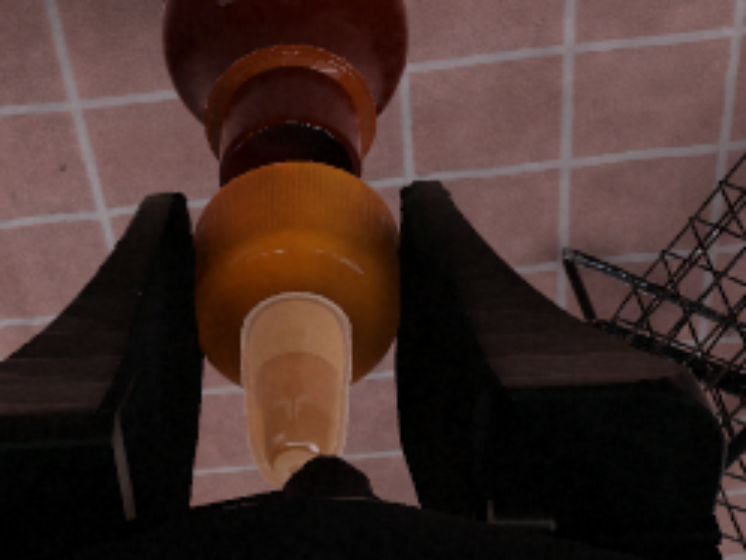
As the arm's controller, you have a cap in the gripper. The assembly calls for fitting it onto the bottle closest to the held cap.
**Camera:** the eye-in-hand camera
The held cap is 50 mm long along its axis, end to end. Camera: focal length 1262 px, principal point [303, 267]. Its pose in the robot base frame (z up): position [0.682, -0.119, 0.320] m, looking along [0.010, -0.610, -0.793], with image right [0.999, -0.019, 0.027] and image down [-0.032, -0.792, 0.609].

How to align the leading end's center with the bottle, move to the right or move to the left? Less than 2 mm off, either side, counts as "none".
none
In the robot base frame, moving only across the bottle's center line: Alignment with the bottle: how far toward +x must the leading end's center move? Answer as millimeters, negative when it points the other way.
0
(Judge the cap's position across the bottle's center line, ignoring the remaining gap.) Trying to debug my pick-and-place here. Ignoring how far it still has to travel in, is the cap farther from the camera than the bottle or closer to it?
Closer
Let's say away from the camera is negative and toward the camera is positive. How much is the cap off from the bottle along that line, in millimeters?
+3 mm
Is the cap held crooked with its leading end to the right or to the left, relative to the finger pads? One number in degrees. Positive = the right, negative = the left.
0
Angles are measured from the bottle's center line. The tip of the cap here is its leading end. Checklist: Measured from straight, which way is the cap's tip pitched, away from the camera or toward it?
The tip is pitched 3° away from the camera.
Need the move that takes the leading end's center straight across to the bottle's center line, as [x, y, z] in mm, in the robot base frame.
[-0.4, -2.8, 0.0]
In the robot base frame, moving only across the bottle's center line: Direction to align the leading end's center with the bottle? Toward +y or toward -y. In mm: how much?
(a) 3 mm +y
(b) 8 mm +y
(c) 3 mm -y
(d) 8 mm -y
c
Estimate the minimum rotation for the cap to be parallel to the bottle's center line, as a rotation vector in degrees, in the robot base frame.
[3, 0, 0]
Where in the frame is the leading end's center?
[295, 249]
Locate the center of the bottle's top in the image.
[290, 177]
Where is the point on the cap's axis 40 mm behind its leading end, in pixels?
[302, 423]
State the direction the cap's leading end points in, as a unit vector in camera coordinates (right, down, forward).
[-0.03, -0.57, 0.82]
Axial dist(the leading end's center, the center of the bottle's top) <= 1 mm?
no
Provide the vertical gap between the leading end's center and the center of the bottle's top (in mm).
24 mm
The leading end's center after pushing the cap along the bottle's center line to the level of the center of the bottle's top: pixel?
[292, 164]
